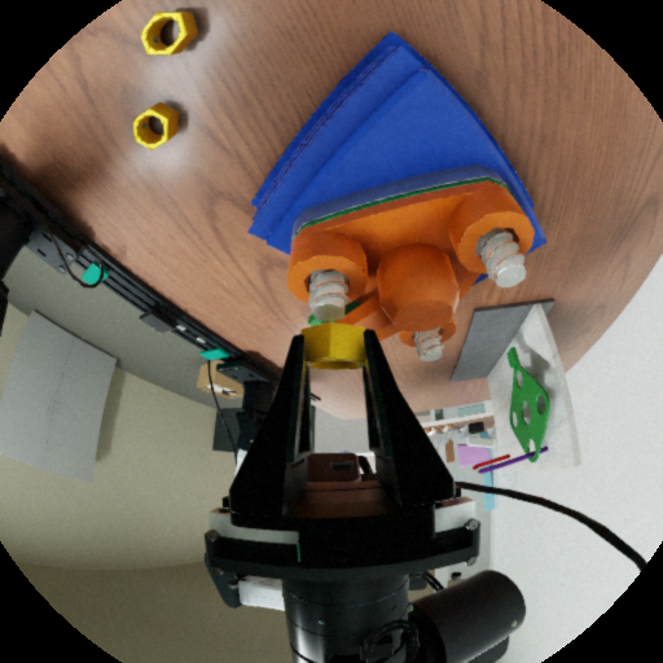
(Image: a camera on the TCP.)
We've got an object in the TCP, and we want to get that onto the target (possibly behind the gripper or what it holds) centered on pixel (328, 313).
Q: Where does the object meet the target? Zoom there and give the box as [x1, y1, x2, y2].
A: [260, 260, 390, 390]
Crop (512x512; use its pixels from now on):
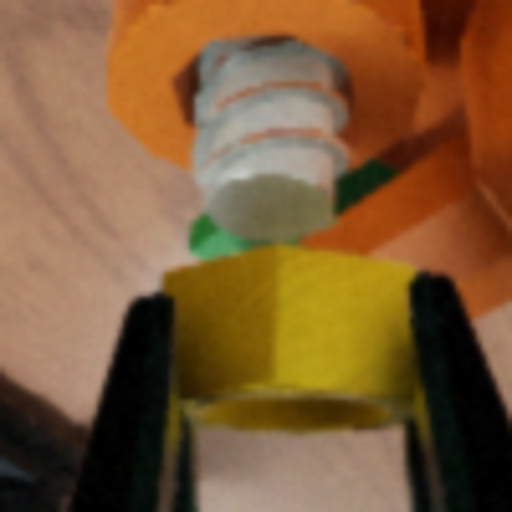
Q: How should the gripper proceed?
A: Tilt the object's back end 12° nearer to the camera, pivoting on its leading end. Move the object 3.3 mm to the left and 3.8 mm nearer to the camera. Then push it straight on.
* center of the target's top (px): [269, 210]
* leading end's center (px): [294, 287]
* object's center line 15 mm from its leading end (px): [293, 407]
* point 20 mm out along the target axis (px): [266, 356]
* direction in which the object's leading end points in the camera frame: [0.01, -0.95, 0.30]
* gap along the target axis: 8.8 mm
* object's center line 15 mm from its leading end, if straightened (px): [294, 399]
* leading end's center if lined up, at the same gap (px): [268, 271]
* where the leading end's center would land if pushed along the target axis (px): [295, 226]
